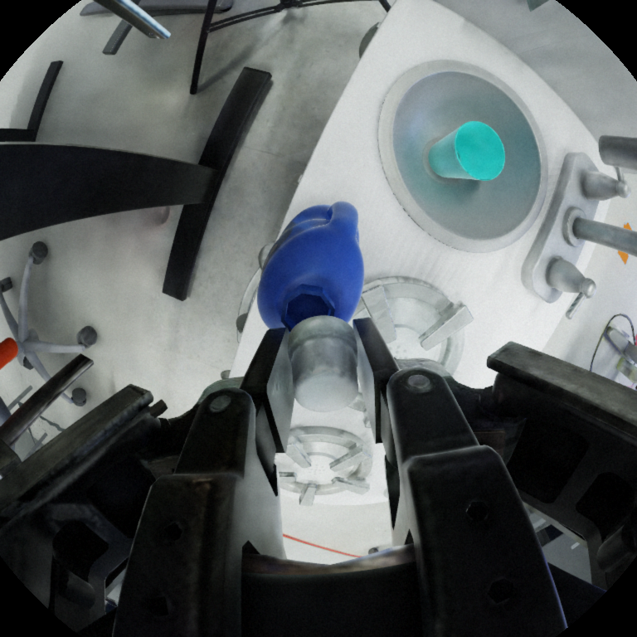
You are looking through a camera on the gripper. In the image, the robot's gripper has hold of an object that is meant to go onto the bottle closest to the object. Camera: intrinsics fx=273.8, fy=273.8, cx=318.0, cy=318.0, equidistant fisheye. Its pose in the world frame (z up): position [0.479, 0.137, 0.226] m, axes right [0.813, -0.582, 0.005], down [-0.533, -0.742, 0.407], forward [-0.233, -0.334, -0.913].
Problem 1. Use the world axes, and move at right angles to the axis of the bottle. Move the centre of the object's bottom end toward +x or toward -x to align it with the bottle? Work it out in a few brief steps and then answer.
Move to the right ≈ -5.3 mm, along [0.80, -0.60, 0.00]
Move away from the viewer ≈ -8.8 mm, along [-0.60, -0.80, 0.00]
x: -5.3 × 0.8 + -8.8 × -0.6 = 1.0 mm
So: +x

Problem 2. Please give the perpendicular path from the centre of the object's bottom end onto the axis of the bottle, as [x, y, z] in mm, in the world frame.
[1.0, 10.2, 0.0]

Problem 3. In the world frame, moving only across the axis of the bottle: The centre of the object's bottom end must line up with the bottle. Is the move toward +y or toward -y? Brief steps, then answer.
Move to the right ≈ -5.3 mm, along [0.80, -0.60, 0.00]
Move away from the viewer ≈ -8.8 mm, along [-0.60, -0.80, 0.00]
y: -5.3 × -0.6 + -8.8 × -0.8 = 10.2 mm
So: +y

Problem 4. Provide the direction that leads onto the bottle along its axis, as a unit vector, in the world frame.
[0.00, 0.00, -1.00]

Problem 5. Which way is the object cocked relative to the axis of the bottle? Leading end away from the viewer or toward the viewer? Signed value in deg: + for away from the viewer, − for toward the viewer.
-10

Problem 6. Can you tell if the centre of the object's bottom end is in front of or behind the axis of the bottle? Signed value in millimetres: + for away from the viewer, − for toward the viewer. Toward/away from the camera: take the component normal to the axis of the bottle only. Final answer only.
8.8

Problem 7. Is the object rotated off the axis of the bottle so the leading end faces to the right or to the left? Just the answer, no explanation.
left

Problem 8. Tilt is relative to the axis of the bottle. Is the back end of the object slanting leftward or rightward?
It slants rightward.

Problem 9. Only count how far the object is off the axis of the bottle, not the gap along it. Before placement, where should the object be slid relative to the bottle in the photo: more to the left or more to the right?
It should be slid more to the left.

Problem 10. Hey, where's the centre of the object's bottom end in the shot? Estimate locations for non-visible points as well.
(322, 343)

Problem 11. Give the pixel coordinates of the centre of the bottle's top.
(307, 315)

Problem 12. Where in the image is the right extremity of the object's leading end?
(356, 342)

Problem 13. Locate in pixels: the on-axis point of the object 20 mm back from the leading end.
(325, 385)

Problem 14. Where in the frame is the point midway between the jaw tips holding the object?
(323, 349)

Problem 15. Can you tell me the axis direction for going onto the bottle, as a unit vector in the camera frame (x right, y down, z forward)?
[-0.01, -0.41, 0.91]

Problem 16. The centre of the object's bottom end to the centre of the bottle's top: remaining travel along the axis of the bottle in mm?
4.1 mm

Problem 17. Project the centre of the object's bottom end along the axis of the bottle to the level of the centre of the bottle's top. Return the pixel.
(321, 337)

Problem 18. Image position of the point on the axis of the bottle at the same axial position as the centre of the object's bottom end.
(307, 320)
